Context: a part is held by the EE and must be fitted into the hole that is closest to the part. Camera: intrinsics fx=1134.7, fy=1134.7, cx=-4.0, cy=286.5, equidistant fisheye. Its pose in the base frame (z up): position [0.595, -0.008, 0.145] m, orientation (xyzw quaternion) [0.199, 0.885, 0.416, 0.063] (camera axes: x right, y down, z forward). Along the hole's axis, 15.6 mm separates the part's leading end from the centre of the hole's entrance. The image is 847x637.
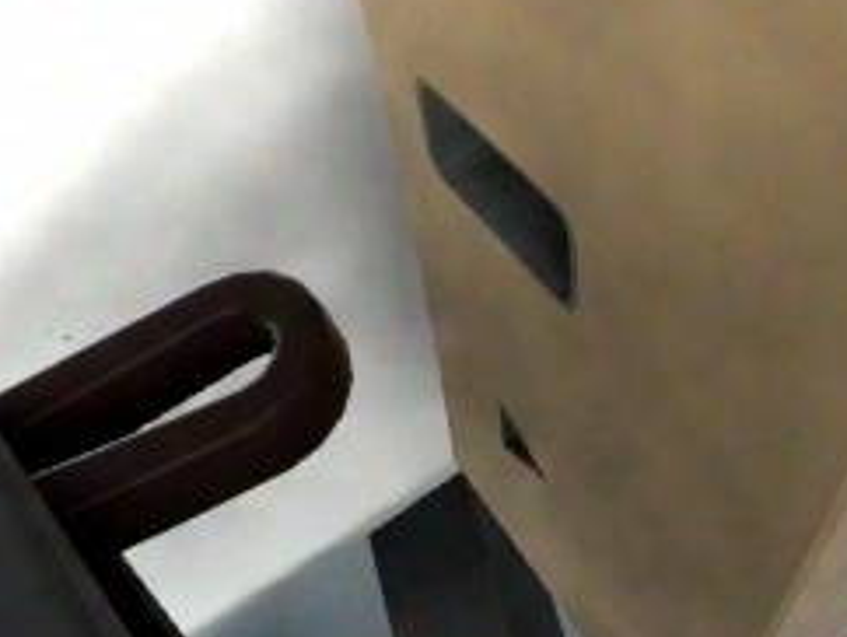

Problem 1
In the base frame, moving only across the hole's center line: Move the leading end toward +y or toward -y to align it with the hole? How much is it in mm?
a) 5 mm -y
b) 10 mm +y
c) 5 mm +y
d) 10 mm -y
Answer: a

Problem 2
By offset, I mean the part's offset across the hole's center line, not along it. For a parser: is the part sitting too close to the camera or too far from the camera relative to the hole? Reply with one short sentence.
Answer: It is too far from the camera.

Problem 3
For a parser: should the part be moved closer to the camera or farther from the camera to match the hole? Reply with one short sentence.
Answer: It should be moved closer to the camera.

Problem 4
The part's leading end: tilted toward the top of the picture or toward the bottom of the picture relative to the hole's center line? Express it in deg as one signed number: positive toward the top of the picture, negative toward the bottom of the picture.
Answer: -3

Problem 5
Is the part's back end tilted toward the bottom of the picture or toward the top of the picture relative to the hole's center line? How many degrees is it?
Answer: 3 degrees up

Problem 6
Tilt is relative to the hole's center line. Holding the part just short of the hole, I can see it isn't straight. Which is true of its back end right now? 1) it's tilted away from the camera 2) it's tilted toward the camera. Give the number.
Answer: 1

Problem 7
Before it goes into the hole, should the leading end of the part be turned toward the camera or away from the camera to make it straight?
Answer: away

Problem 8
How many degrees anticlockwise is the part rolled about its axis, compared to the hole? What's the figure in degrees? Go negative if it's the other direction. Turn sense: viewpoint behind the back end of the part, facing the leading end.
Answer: 7

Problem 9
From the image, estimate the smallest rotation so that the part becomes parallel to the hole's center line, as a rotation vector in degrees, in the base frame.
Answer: [3, -11, -9]

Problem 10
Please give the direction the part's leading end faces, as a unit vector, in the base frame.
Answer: [-0.98, -0.17, -0.11]

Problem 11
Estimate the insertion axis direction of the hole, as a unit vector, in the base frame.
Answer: [-0.95, 0.00, -0.30]

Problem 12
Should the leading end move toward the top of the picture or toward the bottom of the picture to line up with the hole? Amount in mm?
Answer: 2 mm up

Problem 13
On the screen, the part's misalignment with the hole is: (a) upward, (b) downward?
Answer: (b) downward

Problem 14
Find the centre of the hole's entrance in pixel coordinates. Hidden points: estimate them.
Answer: (495, 192)

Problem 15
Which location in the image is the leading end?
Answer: (336, 325)

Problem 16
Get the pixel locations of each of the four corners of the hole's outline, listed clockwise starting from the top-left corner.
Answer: (417, 76), (568, 220), (570, 312), (435, 170)

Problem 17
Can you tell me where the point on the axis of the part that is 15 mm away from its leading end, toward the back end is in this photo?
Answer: (172, 412)

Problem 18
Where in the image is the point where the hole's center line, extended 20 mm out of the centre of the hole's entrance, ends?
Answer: (280, 328)

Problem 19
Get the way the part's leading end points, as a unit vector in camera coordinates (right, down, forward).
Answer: [0.82, -0.47, -0.32]

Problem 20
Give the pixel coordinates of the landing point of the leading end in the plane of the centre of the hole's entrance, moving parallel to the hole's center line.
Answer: (494, 224)
